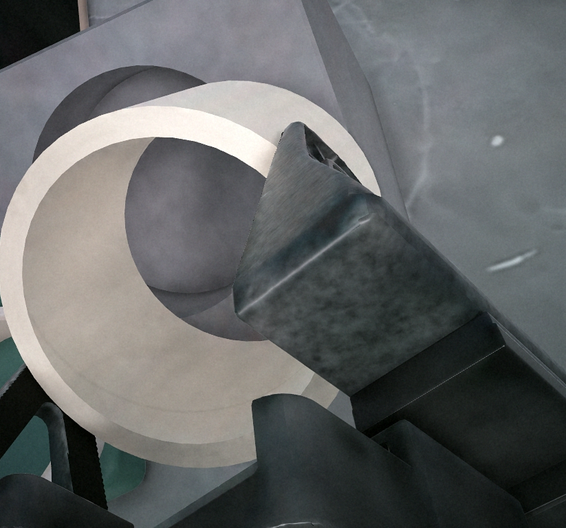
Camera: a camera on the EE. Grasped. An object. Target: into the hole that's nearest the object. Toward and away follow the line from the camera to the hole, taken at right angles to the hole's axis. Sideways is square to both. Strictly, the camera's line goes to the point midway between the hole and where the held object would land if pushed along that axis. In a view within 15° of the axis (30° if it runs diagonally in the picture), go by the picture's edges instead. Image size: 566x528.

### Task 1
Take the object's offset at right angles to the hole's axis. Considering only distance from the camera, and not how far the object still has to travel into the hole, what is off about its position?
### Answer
It is too close to the camera

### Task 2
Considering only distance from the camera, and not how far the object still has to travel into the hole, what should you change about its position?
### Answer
Move it farther from the camera

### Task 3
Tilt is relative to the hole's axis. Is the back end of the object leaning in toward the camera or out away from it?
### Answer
away

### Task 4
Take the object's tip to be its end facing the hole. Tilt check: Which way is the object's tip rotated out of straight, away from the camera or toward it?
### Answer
The tip is rotated 3° toward the camera.

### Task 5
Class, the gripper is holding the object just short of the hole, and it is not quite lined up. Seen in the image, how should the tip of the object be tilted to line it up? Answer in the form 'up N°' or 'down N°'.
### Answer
down 3°

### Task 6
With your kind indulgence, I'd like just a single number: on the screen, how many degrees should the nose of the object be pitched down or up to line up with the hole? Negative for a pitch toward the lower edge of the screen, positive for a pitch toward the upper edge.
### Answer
-3°

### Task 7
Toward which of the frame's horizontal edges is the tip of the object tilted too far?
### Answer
Toward the top edge

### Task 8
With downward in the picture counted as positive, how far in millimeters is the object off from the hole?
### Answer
+21.6 mm
